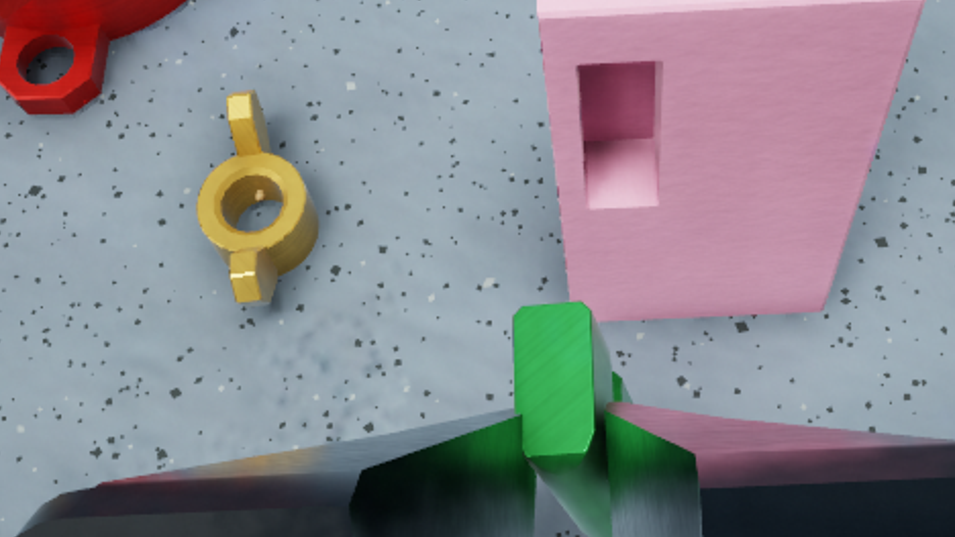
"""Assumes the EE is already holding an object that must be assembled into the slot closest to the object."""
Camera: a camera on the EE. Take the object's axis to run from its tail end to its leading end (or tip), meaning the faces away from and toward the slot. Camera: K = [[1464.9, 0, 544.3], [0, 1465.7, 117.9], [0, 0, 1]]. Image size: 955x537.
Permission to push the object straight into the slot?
Not yet. Turn the object 7 degrees clockwise, as seen from its tail end. Move the object 7.5 mm right and 2.9 mm farther from the camera. Then guide it straight in.
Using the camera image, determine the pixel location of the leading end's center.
[579, 358]
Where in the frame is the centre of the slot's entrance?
[621, 142]
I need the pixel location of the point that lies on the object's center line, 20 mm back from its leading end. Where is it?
[585, 503]
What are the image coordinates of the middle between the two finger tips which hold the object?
[570, 427]
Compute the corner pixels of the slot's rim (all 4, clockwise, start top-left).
[575, 64], [663, 60], [658, 206], [586, 209]
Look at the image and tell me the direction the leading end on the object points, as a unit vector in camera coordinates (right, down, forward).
[-0.03, -0.89, 0.46]
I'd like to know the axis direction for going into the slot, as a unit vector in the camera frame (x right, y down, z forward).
[-0.03, -0.89, 0.46]
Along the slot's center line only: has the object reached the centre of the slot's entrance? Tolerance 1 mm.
no
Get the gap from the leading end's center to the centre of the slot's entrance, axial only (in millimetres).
34.6 mm
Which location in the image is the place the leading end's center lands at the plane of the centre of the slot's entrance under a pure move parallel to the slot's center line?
[571, 135]
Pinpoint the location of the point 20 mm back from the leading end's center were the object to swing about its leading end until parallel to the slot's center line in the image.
[585, 503]
